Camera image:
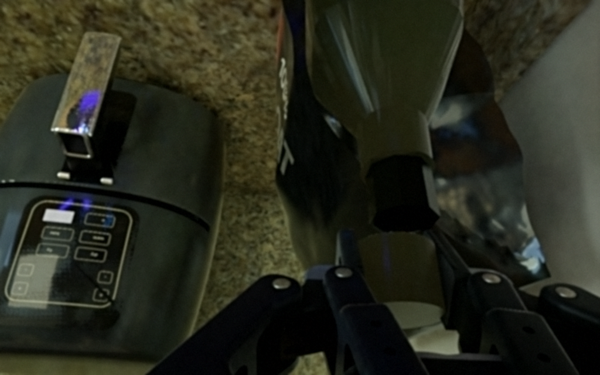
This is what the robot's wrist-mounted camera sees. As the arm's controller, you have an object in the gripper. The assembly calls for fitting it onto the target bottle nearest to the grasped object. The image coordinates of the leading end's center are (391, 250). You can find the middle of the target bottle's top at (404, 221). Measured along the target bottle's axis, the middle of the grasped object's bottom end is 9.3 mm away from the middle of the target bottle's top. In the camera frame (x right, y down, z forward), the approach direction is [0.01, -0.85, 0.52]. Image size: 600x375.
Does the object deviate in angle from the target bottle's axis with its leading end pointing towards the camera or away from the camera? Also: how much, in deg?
Away, 3.0°

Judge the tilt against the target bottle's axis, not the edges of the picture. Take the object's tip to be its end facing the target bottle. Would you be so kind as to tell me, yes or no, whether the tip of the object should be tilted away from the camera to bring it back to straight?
No

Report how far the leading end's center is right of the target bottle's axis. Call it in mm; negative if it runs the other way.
-6

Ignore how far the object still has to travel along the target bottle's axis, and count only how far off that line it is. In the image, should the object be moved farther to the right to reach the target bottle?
Yes

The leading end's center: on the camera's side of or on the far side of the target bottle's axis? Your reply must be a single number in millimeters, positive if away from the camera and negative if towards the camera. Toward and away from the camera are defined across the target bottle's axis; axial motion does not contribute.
5

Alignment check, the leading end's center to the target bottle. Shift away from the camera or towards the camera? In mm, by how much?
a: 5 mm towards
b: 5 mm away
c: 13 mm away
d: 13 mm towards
a
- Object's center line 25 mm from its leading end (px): (398, 315)
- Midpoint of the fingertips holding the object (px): (386, 250)
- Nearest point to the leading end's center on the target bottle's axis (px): (407, 243)
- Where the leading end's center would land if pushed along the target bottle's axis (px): (389, 228)
